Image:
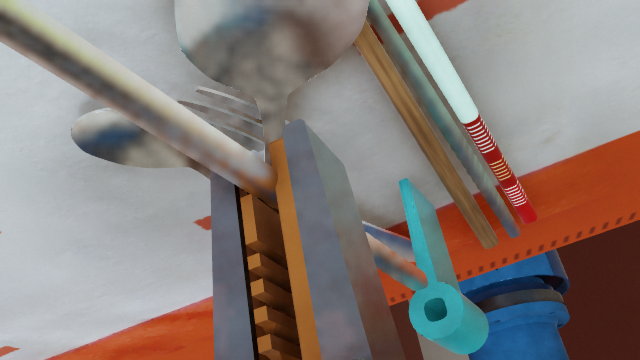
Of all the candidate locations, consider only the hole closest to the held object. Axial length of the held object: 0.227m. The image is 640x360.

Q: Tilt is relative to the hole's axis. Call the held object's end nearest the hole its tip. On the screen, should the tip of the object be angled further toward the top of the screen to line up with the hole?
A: No

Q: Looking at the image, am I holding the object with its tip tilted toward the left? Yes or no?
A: Yes

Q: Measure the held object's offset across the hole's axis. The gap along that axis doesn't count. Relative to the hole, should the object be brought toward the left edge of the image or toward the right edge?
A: It should be brought toward the left edge.

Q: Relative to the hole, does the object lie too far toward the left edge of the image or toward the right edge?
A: It lies too far toward the right edge.

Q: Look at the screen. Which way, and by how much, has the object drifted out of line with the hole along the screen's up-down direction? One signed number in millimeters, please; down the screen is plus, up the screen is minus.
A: -3.0 mm
